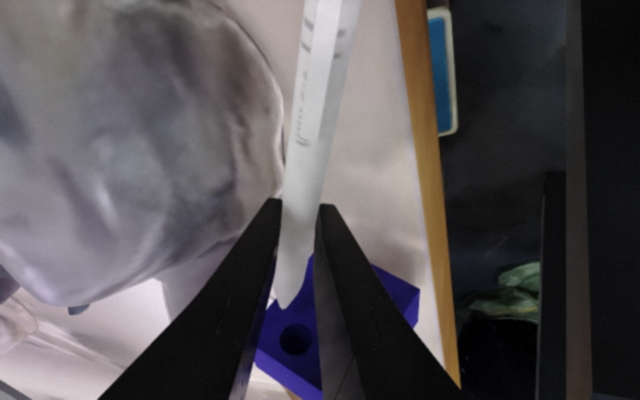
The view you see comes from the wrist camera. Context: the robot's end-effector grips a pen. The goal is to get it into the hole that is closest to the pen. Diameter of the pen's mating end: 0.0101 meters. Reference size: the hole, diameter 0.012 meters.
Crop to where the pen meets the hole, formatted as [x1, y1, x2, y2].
[210, 240, 360, 390]
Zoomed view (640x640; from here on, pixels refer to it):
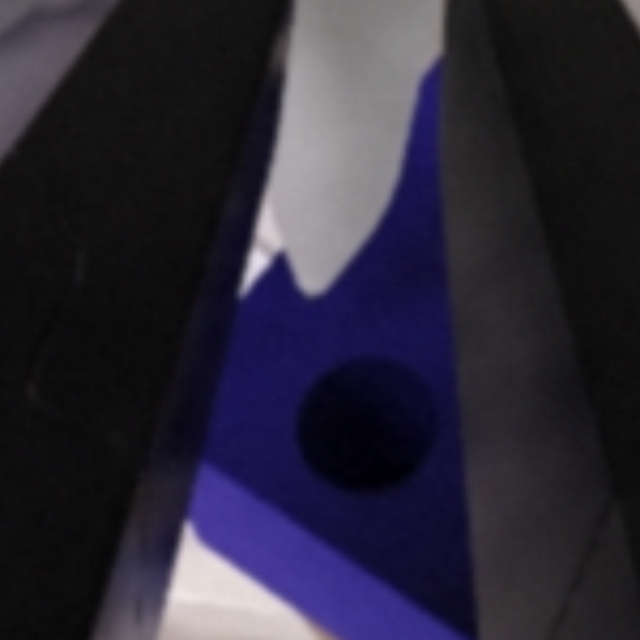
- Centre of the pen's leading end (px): [310, 296]
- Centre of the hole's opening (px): [367, 422]
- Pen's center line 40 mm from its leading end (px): [353, 32]
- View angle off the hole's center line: 27°
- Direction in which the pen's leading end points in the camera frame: [-0.13, 0.62, 0.78]
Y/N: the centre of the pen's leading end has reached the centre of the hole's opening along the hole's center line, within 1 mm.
No
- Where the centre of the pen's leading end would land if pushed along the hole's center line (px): [326, 343]
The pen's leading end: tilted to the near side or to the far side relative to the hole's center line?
Far side
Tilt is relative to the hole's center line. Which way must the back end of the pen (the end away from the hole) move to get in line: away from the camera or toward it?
Away from the camera
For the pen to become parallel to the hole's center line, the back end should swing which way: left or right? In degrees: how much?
Left, 12°
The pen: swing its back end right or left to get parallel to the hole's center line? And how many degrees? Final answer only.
Left, 12°
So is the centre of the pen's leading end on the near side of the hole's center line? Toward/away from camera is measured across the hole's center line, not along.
No
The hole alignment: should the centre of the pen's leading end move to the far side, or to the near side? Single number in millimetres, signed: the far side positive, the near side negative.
-8
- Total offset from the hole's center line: 8 mm
